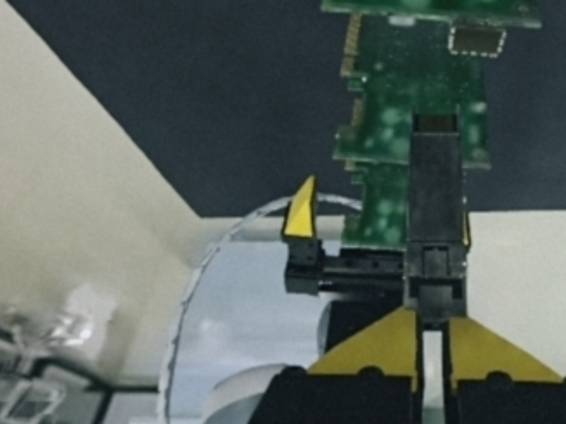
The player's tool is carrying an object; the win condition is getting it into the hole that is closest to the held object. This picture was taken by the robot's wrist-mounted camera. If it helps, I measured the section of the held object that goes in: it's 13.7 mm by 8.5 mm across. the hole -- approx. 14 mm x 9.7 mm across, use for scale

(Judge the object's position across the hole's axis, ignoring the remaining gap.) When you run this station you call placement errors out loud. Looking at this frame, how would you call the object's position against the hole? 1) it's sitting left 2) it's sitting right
1
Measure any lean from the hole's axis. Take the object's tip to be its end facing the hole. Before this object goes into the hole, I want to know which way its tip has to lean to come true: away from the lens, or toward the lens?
Away from the lens
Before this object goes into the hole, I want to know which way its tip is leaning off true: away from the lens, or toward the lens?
Toward the lens
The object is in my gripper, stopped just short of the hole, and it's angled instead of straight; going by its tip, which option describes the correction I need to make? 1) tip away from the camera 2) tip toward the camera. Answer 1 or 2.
1
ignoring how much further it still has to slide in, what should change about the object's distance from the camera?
make it closer
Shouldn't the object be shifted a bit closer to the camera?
Yes
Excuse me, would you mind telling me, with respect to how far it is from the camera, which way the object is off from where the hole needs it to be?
Too far from the camera
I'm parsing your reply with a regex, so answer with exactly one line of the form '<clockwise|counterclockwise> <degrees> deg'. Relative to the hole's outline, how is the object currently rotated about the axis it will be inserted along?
counterclockwise 6.8 deg
